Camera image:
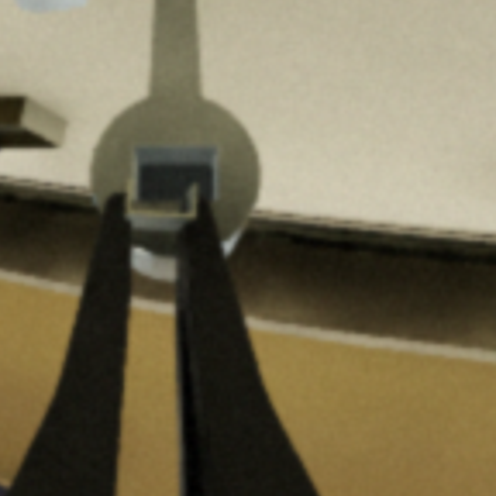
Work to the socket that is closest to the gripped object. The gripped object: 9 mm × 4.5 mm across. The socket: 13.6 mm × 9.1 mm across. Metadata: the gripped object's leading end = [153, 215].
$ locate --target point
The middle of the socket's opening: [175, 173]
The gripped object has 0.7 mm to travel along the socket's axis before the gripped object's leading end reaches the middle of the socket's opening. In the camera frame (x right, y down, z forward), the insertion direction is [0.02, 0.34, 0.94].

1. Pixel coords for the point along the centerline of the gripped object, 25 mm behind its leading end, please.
[162, 198]
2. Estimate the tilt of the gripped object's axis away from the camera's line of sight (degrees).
6°
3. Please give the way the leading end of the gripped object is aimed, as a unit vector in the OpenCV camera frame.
[-0.04, 0.25, 0.97]
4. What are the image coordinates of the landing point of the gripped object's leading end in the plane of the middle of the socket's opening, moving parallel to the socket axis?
[153, 216]
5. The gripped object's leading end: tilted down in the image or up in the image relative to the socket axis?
Up
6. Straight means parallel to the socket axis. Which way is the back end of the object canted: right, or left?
It's canted right.
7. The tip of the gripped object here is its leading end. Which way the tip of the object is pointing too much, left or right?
It points too much to the left.
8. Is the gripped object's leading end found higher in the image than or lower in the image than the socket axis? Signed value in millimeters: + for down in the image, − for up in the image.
+7.1
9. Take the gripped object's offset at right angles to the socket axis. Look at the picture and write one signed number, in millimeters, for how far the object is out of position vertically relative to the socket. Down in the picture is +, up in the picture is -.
+7.1 mm
